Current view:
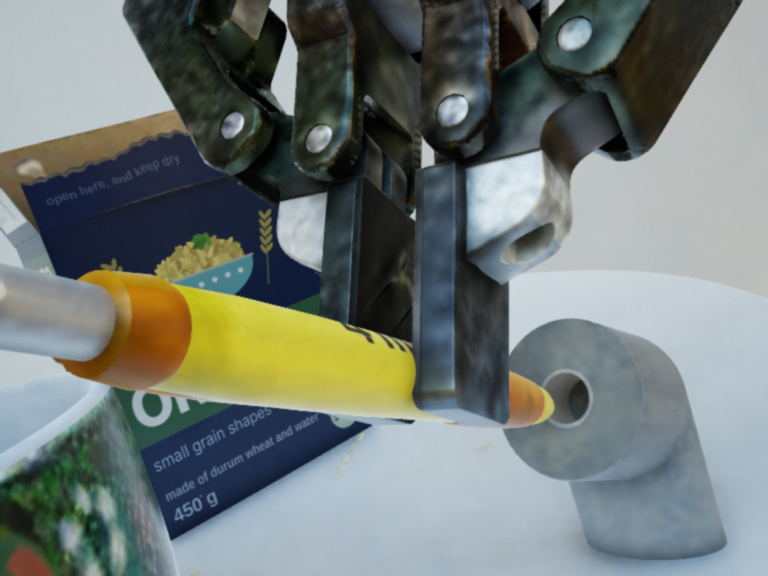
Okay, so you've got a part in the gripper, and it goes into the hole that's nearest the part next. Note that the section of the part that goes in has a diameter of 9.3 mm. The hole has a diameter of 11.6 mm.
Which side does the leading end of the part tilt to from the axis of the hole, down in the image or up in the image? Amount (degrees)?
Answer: down, 1 deg
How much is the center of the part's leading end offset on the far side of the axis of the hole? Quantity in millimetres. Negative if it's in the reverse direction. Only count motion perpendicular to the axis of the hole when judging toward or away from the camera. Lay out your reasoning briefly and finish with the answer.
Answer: Leading end at (543, 406), hole at (565, 398)
Gap along the axis ≈ 5.6 mm
Pushed straight in, it lands at (555, 408)
Its miss has a component of 8.7 px away from the camera
Scale that way ≈ 3.97 px/mm
Offset = 8.7 / 3.97 = 2.2 mm
So: 2.2
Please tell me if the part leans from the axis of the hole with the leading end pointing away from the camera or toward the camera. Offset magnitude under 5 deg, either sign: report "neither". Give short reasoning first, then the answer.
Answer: If it were straight, the part would be seen about 29° from end-on
It's seen about 18° from end-on
Its rear end leans 29 - 18 = 11° toward the camera, so its leading end points away from the camera
So: away
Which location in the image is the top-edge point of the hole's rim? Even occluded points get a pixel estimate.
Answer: (567, 372)
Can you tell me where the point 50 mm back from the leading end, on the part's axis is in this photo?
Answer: (453, 390)
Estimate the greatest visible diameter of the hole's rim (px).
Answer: 51 px
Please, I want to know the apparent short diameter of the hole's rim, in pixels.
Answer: 46 px
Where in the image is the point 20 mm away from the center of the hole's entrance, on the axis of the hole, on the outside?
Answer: (520, 392)
